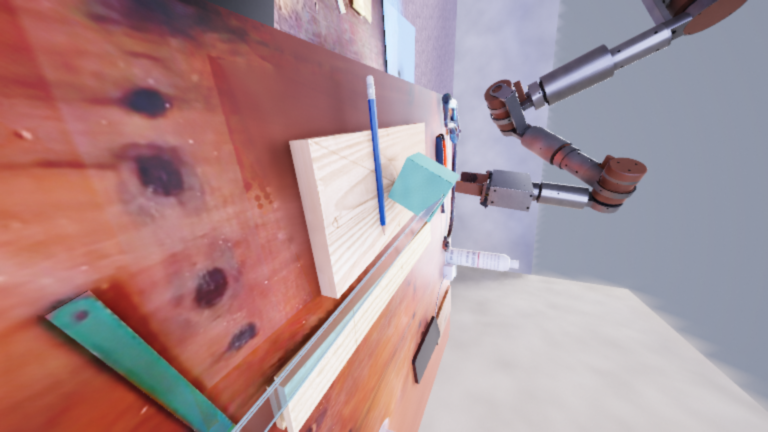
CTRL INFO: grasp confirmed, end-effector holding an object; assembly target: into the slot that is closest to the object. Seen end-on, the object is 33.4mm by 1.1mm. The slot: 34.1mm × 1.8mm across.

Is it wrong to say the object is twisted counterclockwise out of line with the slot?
Yes
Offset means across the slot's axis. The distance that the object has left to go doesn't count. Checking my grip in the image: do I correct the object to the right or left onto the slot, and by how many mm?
Right, 3.9 mm
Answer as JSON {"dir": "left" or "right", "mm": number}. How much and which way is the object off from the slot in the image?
{"dir": "left", "mm": 3.9}
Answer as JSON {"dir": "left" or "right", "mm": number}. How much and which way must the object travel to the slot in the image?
{"dir": "right", "mm": 3.9}
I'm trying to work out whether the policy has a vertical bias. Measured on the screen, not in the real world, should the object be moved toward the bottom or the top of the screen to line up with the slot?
Bottom
